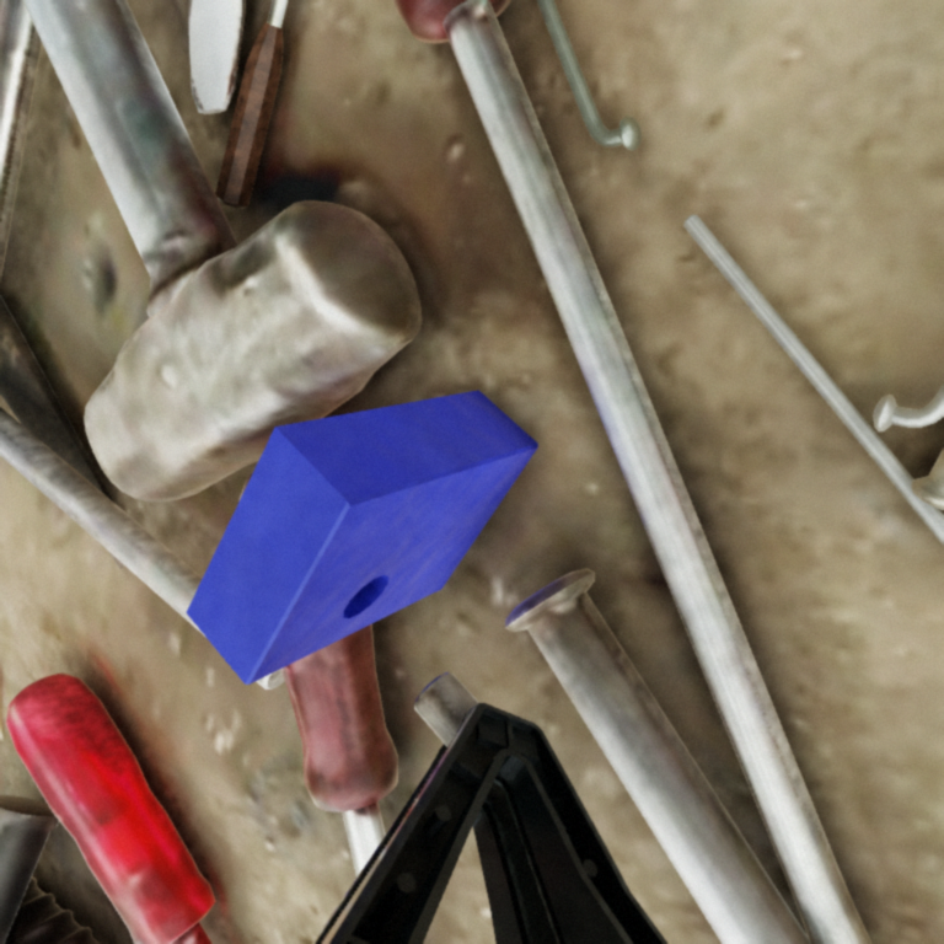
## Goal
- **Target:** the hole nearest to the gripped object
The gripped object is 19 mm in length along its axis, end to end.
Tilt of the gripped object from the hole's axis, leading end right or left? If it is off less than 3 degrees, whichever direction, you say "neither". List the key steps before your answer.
Leading end at (431,688)
10 mm back along its center line: (465,727)
If it were straight, that would be at (467,727)
The difference has a component of 1.2 px left
At about 5.39 px/mm, that's 1.2 / 5.39 = 0.2 mm
Its back end leans asin(0.2 / 10) = 1° that way, so its leading end points right
Answer: neither
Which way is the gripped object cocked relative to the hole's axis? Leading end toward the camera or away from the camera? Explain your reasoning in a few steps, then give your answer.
Leading end at (431,688)
10 mm back along its center line: (465,727)
If it were straight, that would be at (467,727)
The difference has a component of 0.4 px toward the camera
At about 0.69 px/mm, that's 0.4 / 0.69 = 0.6 mm
Its back end leans asin(0.6 / 10) = 3° that way, so its leading end points away from the camera
Answer: away
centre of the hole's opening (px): (366,596)
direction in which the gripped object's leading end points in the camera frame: [-0.66, -0.64, 0.39]
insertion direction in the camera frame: [-0.69, -0.65, 0.32]
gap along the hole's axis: 21.9 mm
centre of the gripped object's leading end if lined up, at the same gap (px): (440,676)
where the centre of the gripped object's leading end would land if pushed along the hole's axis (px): (358,609)
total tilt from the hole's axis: 4 degrees
